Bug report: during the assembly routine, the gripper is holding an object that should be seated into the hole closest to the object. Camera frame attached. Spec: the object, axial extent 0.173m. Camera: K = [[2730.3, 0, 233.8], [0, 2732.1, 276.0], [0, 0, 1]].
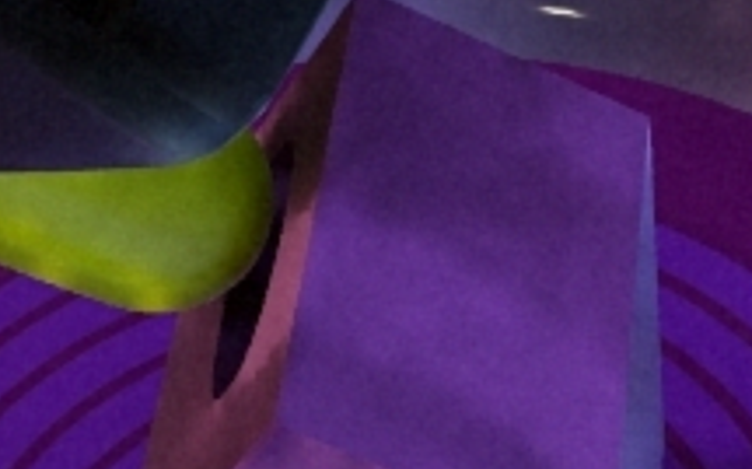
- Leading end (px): (269, 229)
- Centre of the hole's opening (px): (253, 266)
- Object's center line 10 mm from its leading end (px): (152, 189)
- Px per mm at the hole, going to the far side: 2.7
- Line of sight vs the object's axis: 83 degrees
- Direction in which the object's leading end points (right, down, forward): [0.94, 0.32, 0.12]
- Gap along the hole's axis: 0.2 mm
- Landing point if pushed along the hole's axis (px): (271, 230)
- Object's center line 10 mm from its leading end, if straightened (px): (156, 181)
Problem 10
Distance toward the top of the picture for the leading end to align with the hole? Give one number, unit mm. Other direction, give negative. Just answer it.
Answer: -3.3
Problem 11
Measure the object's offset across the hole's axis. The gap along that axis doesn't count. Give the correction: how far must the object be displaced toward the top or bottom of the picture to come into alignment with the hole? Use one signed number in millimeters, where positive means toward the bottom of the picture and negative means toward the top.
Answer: +3.3 mm
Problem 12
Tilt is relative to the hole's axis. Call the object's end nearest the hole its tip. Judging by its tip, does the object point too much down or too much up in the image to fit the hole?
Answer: up
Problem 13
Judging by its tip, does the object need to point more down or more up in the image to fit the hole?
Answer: down
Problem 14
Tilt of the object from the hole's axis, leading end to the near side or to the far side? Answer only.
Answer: Near side
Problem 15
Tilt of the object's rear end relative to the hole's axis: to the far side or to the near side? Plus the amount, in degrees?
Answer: Far side, 6 degrees
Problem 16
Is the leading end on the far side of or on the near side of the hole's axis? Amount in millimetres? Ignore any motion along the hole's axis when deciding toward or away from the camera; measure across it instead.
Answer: Near side, 0.8 mm
